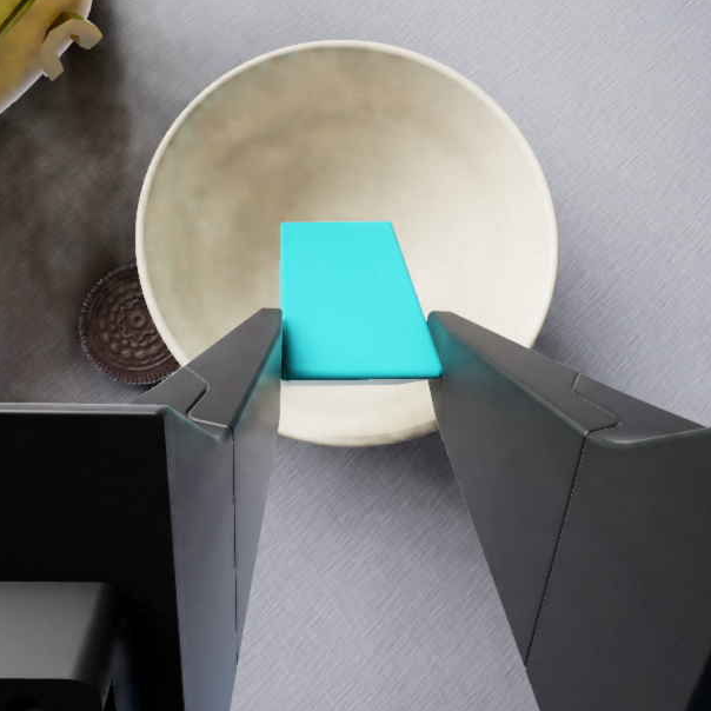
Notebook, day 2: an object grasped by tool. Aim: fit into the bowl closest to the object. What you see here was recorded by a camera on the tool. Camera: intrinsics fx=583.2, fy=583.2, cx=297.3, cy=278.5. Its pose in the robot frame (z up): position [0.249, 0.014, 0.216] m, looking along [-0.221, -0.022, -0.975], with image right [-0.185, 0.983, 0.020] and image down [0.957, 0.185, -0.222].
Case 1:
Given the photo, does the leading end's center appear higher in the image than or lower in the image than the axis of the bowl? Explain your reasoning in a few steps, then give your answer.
Leading end at (338, 302), bowl at (348, 226)
Gap along the axis ≈ 13.3 mm
Pushed straight in, it lands at (334, 311)
Its miss has a component of 85.0 px toward the bottom of the picture
Scale that way ≈ 3.54 px/mm
Offset = 85.0 / 3.54 = 24.0 mm
Answer: Lower

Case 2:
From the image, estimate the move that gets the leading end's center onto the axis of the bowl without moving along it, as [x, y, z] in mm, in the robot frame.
[-24.4, -0.1, 0.0]

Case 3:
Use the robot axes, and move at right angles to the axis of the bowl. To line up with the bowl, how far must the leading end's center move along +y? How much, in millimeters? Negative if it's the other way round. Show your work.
Move right ≈ 4.5 mm, along [-0.19, 0.98, 0.00]
Move toward the bottom of the picture ≈ -24.0 mm, along [0.98, 0.19, 0.00]
y: 4.5 × 0.98 + -24.0 × 0.19 = -0.2 mm
Answer: -0.2

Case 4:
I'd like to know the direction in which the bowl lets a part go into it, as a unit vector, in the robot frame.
[0.00, 0.00, -1.00]

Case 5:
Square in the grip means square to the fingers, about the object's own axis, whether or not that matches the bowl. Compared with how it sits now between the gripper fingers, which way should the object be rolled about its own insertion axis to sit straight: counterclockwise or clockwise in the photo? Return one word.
clockwise

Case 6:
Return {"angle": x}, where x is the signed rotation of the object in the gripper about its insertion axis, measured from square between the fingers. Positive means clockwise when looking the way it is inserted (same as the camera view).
{"angle": -2}

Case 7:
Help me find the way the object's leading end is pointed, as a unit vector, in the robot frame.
[0.00, 0.00, -1.00]

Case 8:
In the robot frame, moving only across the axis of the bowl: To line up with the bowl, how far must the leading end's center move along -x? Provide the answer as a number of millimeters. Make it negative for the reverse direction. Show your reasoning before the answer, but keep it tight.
Move right ≈ 4.5 mm, along [-0.19, 0.98, 0.00]
Move toward the bottom of the picture ≈ -24.0 mm, along [0.98, 0.19, 0.00]
x: 4.5 × -0.19 + -24.0 × 0.98 = -24.4 mm
Answer: 24.4

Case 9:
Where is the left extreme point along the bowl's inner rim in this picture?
(143, 225)

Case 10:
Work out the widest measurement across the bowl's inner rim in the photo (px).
409

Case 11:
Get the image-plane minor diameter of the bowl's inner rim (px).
387

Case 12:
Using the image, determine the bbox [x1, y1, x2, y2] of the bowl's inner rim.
[144, 47, 550, 435]

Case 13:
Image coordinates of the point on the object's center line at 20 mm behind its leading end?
(346, 284)

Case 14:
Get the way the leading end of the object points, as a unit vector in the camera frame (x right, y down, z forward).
[-0.02, 0.23, 0.97]

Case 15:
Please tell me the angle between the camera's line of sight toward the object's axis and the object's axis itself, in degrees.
12
